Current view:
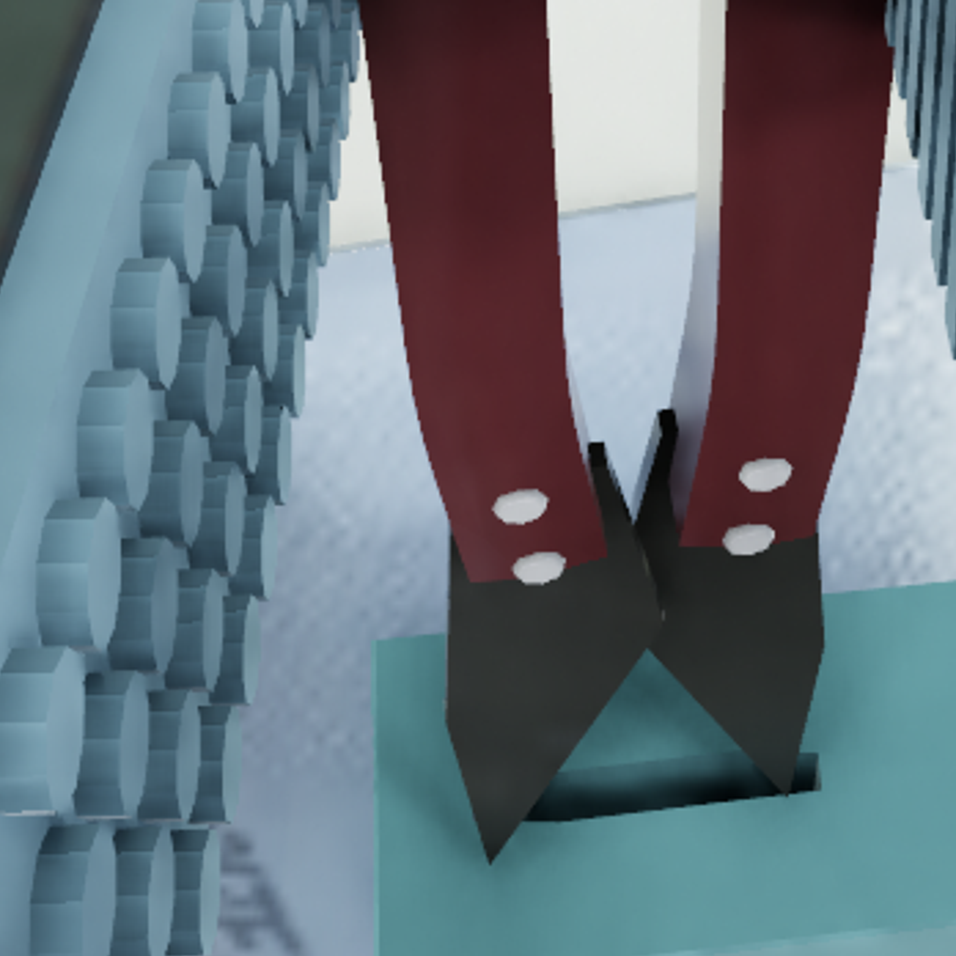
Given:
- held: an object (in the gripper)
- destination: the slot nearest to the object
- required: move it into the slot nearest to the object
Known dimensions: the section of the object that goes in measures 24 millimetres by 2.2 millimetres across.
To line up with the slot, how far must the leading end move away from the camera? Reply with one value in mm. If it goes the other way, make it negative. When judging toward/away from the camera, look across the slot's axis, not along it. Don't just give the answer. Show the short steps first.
Leading end at [639, 821], slot at [647, 786]
Gap along the axis ≈ 0.2 mm
Pushed straight in, it lands at [639, 822]
Its miss has a component of 35.7 px towards the camera
Scale that way ≈ 13.26 px/mm
Offset = 35.7 / 13.26 = 2.7 mm
=> 2.7
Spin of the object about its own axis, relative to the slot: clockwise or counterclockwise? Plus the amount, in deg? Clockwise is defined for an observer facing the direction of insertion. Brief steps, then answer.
Across its leading end, its midline runs from [486, 857] to [787, 785]
Matched to the slot, that would run from [484, 838] to [791, 804]
So it's rolled about 7° counterclockwise
=> 7° counterclockwise
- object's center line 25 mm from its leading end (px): [636, 650]
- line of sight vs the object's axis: 25°
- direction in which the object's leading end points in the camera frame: [-0.03, 0.71, 0.70]
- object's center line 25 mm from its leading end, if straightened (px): [634, 653]
